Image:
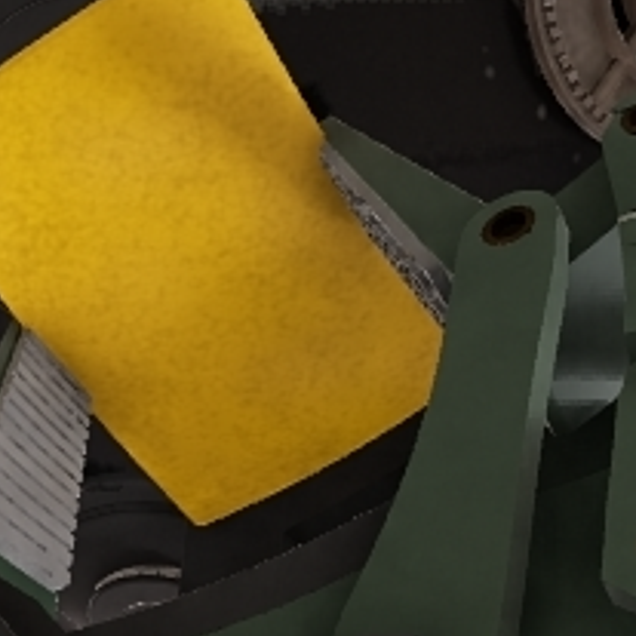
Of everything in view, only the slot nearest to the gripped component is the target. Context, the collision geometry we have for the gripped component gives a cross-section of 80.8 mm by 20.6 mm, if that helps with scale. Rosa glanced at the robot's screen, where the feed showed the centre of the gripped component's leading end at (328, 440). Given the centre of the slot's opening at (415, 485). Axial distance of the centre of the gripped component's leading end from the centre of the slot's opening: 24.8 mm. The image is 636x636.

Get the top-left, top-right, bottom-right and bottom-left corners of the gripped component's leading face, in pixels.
(197, 484), (447, 340), (477, 375), (199, 531)
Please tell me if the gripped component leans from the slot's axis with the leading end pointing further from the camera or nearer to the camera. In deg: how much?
5 degrees further
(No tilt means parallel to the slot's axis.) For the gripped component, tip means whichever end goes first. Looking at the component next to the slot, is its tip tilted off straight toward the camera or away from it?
Its tip is tilted off away from the camera.
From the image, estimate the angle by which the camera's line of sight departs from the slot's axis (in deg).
50
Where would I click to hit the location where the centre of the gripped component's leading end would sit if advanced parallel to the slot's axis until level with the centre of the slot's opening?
(375, 496)
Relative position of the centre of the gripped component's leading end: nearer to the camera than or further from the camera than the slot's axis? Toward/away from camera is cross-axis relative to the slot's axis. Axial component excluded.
Further
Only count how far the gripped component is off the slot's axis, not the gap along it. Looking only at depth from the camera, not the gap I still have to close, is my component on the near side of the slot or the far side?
It's on the far side.
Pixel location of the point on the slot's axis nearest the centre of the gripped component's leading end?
(368, 428)
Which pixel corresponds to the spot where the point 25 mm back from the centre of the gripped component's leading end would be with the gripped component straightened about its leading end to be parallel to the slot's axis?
(273, 373)
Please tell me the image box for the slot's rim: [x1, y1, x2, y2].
[281, 380, 563, 582]
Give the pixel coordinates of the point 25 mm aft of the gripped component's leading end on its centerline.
(276, 377)
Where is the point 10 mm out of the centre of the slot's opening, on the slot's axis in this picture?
(397, 463)
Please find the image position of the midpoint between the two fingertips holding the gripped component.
(192, 248)
